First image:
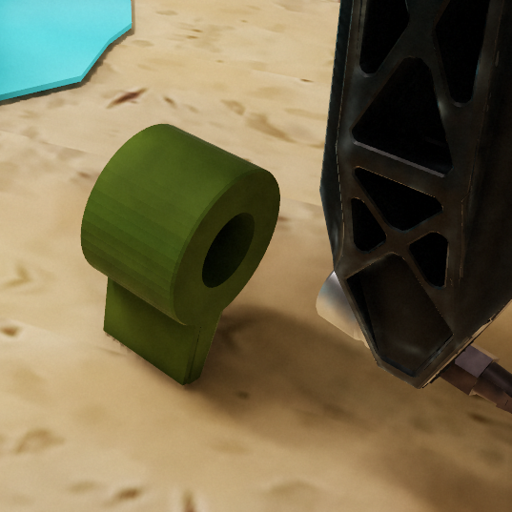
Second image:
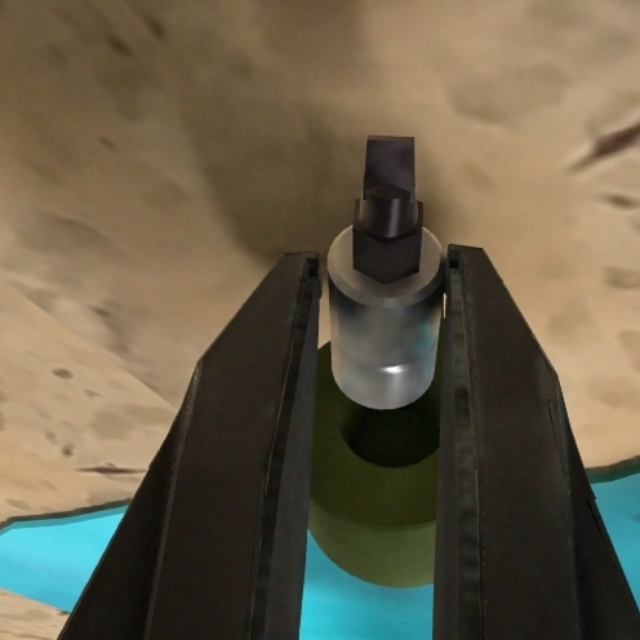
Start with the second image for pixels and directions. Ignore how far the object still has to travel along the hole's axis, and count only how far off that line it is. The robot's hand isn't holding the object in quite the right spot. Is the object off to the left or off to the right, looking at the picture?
It's off to the left.
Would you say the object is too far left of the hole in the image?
Yes
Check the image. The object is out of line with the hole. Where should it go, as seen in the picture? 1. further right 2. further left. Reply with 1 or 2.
1
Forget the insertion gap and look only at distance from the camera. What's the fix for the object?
Move it away from the camera.
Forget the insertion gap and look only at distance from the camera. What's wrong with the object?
Too close to the camera.
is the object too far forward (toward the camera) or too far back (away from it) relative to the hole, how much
too far forward, 5 mm
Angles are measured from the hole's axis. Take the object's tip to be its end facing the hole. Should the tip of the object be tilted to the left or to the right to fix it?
The tip should be tilted to the right.
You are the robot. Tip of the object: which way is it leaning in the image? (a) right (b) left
b
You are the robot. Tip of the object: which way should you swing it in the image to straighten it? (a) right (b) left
a
